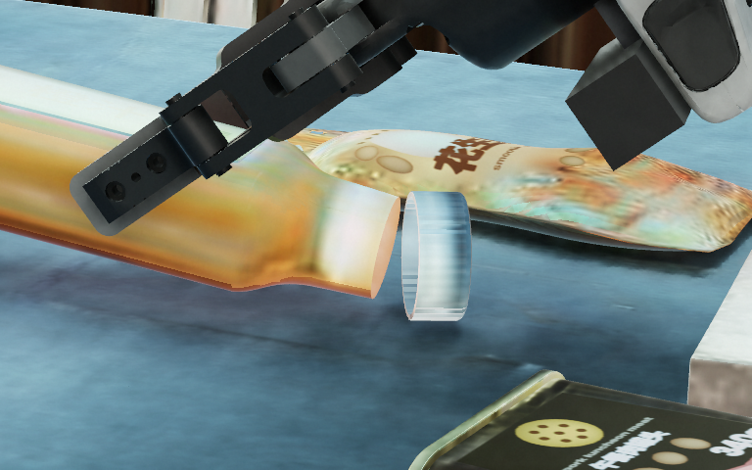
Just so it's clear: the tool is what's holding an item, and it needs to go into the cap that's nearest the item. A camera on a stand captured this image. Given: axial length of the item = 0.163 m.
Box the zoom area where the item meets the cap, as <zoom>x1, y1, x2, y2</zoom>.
<zoom>90, 80, 450, 440</zoom>
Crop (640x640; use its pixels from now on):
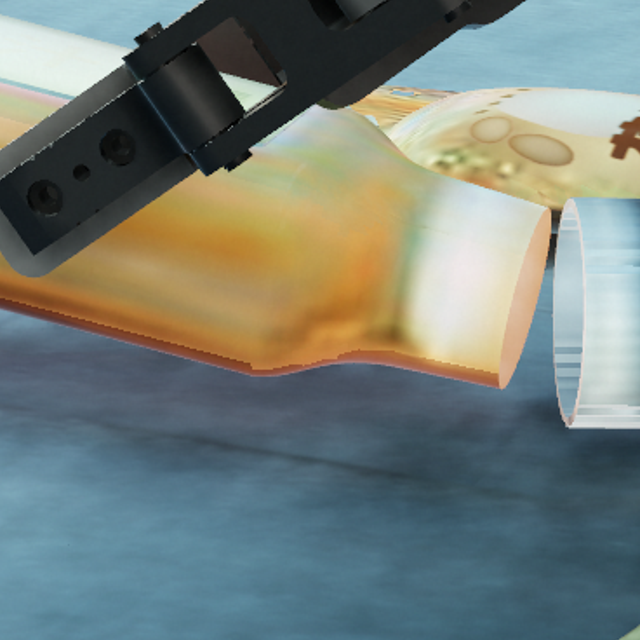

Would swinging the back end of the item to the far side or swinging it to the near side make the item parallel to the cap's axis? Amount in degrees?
near side, 15.5°

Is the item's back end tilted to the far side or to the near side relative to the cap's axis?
far side

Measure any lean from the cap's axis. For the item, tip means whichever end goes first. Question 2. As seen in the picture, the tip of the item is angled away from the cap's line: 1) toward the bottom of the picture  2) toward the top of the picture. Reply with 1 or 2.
1

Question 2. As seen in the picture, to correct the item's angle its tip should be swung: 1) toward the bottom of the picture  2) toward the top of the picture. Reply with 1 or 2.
2

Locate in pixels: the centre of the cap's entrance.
(568, 312)

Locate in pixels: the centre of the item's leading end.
(525, 298)

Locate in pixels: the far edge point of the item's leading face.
(536, 304)

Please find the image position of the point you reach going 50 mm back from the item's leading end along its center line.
(255, 227)

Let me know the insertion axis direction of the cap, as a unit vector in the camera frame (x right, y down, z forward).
[0.99, 0.01, 0.13]

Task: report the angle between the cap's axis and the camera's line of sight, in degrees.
81.8°

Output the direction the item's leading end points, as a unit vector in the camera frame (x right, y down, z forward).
[0.96, 0.25, -0.14]

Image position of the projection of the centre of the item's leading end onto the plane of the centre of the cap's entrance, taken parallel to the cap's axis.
(567, 299)
